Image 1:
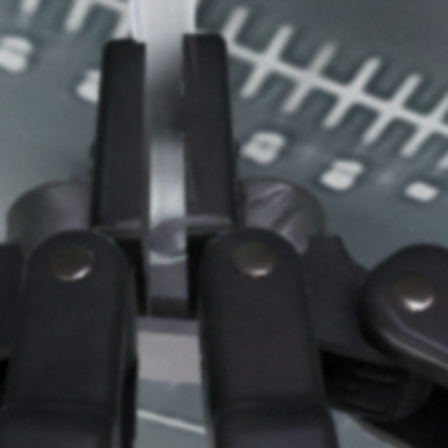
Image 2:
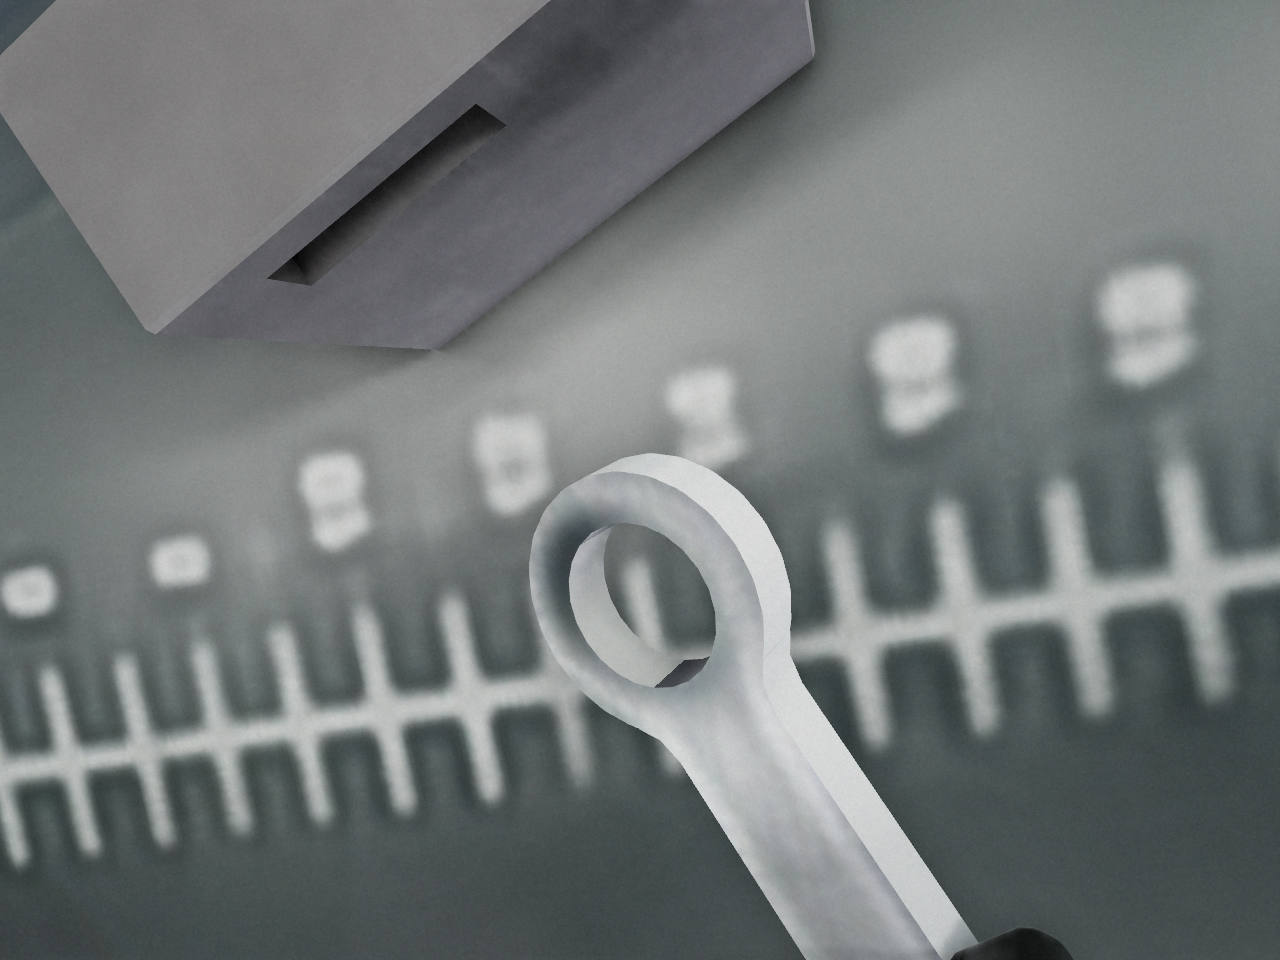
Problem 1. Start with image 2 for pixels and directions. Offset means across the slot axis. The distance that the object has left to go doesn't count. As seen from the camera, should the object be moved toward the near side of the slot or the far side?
far
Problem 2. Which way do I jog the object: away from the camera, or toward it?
away
